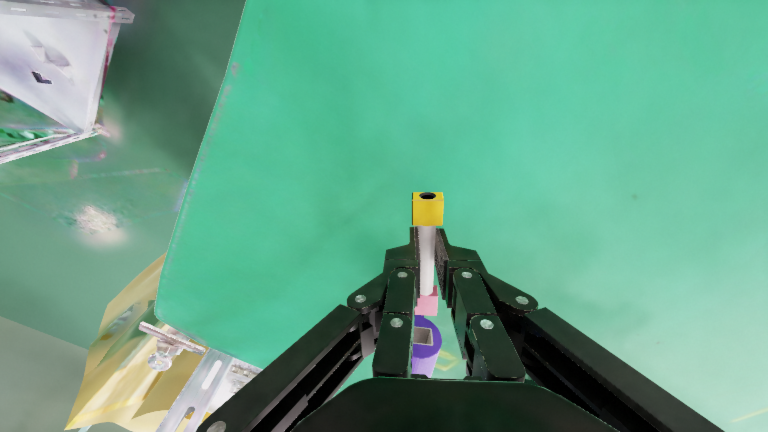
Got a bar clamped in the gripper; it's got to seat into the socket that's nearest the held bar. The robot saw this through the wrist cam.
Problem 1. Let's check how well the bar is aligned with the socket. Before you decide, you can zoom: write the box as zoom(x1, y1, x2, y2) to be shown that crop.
zoom(340, 220, 490, 370)
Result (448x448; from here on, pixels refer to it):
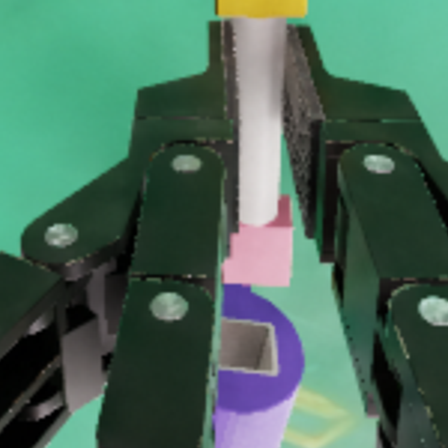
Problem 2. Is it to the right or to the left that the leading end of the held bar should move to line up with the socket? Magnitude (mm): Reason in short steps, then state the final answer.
Leading end at (251, 268), socket at (232, 343)
Gap along the axis ≈ 23.3 mm
Pushed straight in, it lands at (234, 335)
Its miss has a component of 0.1 px to the right
Scale that way ≈ 4.39 px/mm
Offset = 0.1 / 4.39 = 0.0 mm
Answer: 0.0 mm
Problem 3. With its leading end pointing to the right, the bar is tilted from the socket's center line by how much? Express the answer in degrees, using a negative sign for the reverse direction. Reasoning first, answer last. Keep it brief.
Leading end at (251, 268)
50 mm back along its center line: (257, 84)
If it were straight, that would be at (297, 89)
The difference has a component of 40.1 px to the left
At about 5.32 px/mm, that's 40.1 / 5.32 = 7.5 mm
Its back end leans asin(7.5 / 50) = 9° that way, so its leading end points to the right
Answer: 9
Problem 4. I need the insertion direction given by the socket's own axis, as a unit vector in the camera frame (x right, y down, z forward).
[-0.10, 0.85, 0.51]
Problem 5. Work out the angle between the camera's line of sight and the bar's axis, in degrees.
42°
